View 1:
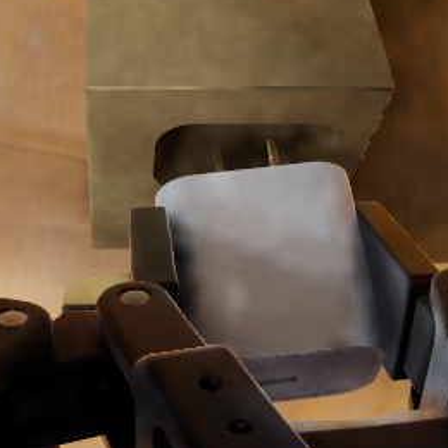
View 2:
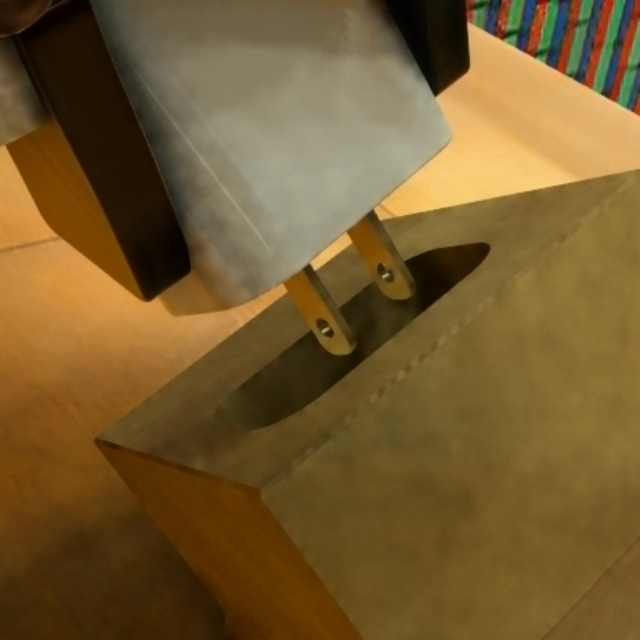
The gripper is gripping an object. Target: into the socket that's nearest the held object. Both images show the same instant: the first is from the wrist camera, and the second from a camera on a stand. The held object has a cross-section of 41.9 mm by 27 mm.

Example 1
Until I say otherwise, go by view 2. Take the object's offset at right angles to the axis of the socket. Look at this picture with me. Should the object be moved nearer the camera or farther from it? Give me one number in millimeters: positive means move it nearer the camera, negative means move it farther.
-5.3 mm

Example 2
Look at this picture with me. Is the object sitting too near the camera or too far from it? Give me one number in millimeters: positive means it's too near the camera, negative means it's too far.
+5.3 mm

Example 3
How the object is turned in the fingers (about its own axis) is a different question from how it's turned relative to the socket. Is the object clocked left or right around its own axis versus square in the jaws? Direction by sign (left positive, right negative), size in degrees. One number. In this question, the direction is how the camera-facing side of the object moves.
-8.9

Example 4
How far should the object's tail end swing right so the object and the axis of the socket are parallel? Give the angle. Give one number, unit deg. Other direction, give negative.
-1.0

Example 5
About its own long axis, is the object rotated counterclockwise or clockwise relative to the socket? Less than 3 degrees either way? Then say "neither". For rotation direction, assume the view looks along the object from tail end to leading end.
Counterclockwise

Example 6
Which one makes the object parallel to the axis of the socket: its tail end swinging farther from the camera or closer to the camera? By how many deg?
Farther, 3.4 degrees

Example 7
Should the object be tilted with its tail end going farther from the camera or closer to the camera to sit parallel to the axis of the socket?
Farther

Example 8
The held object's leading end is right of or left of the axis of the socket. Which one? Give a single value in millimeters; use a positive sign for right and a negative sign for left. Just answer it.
3.4

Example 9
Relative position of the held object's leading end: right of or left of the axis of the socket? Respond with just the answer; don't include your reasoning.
Right
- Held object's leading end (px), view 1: [243, 145]
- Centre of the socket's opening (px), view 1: [244, 159]
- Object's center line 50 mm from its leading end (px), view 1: [271, 345]
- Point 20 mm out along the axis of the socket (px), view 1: [253, 232]
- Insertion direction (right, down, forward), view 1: [-0.02, -0.82, 0.57]
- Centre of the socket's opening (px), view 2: [350, 331]
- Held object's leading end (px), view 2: [375, 323]
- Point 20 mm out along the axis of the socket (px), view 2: [271, 208]
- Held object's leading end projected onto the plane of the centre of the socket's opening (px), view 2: [377, 326]
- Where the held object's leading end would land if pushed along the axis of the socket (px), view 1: [243, 144]

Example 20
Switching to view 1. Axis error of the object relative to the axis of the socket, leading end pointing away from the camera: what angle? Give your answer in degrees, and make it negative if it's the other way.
3.4

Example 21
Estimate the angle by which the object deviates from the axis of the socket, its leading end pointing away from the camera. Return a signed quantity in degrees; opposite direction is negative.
3.4

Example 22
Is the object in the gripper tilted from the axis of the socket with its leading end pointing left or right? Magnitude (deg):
Left, 1.2 degrees

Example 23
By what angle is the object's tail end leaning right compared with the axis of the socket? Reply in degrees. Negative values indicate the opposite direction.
1.2
